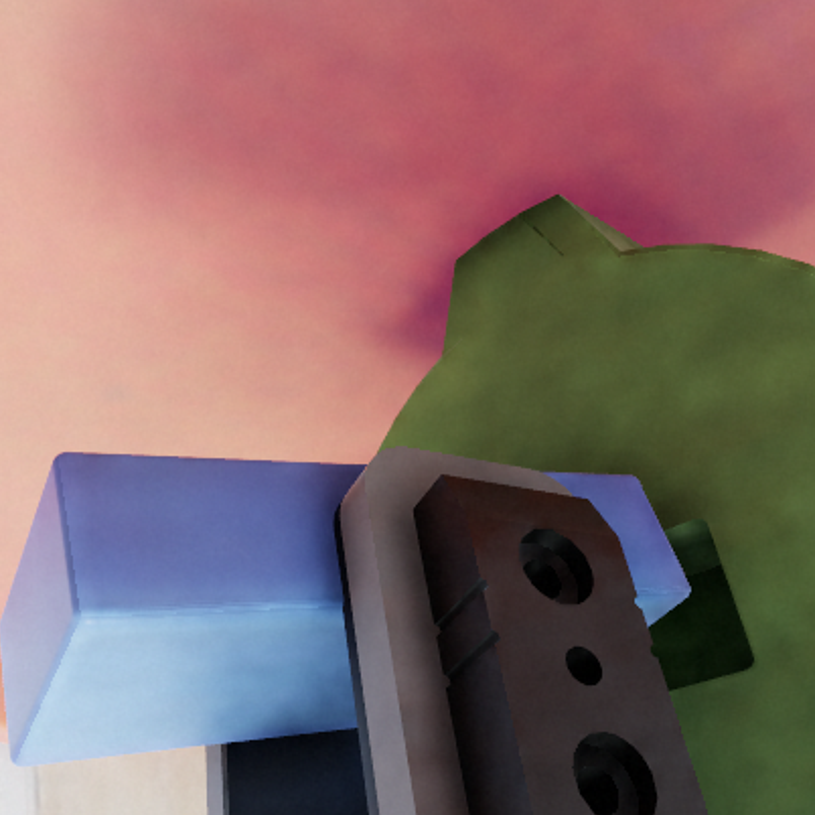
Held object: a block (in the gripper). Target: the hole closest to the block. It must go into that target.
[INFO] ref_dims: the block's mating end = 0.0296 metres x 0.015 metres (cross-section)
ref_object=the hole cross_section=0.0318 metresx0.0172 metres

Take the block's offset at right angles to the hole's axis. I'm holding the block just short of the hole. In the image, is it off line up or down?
up
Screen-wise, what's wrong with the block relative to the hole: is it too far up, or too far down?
It's too far up on the screen.
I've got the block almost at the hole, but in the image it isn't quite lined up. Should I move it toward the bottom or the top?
bottom
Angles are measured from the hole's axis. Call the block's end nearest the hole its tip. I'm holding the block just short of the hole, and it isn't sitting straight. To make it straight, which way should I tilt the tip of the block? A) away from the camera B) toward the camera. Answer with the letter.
A
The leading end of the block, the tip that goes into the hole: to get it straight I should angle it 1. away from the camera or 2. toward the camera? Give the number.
1
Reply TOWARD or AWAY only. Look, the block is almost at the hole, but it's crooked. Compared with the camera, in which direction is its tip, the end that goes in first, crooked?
TOWARD
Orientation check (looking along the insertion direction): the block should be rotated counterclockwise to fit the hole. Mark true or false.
False
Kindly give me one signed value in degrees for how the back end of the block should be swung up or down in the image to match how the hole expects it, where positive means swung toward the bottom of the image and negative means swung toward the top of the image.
-6°
